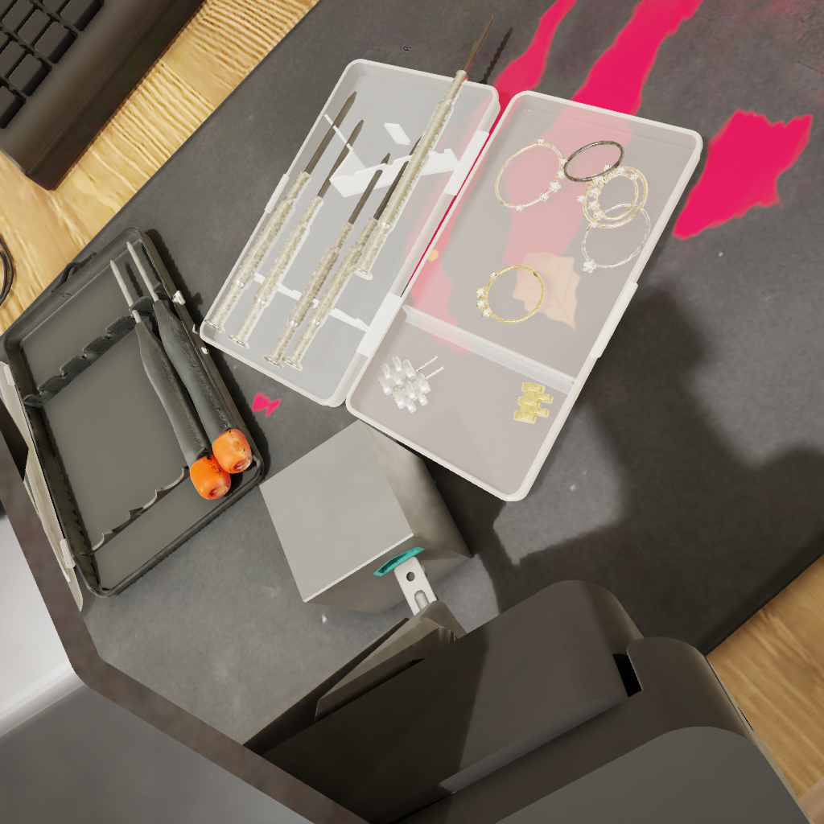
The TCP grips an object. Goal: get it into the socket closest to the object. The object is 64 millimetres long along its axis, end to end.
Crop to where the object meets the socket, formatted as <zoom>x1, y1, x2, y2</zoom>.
<zoom>340, 510, 450, 620</zoom>
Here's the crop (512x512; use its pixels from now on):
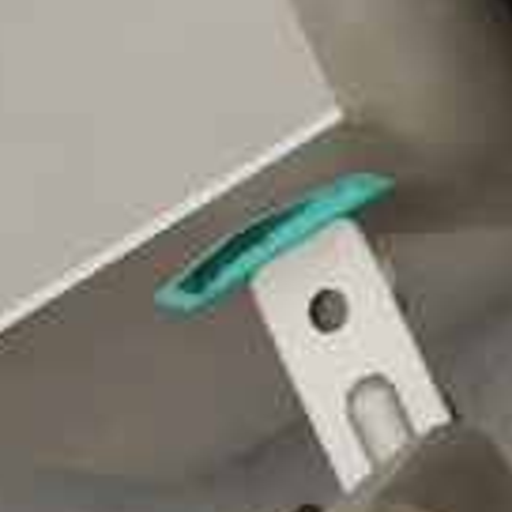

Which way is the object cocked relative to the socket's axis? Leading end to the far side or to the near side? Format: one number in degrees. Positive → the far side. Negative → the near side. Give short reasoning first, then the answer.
Leading end at (299, 239)
10 mm back along its center line: (382, 414)
If it were straight, that would be at (380, 415)
The difference has a component of 0.1 px to the near side
At about 5.25 px/mm, that's 0.1 / 5.25 = 0.0 mm
Its tail end leans asin(0.0 / 10) = 0° that way
Answer: 0

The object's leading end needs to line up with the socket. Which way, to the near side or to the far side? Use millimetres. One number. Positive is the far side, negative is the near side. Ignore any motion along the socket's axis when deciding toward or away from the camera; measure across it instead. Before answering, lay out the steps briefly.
Leading end at (299, 239), socket at (263, 238)
Gap along the axis ≈ 1.4 mm
Pushed straight in, it lands at (288, 215)
Its miss has a component of 10.3 px to the near side
Scale that way ≈ 6.12 px/mm
Offset = 10.3 / 6.12 = 1.7 mm
Answer: 1.7
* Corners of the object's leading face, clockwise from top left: (240, 271), (349, 203), (358, 206), (250, 274)
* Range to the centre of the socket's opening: 18.7 cm
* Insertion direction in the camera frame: [-0.41, -0.79, 0.46]
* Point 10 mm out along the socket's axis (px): (343, 412)
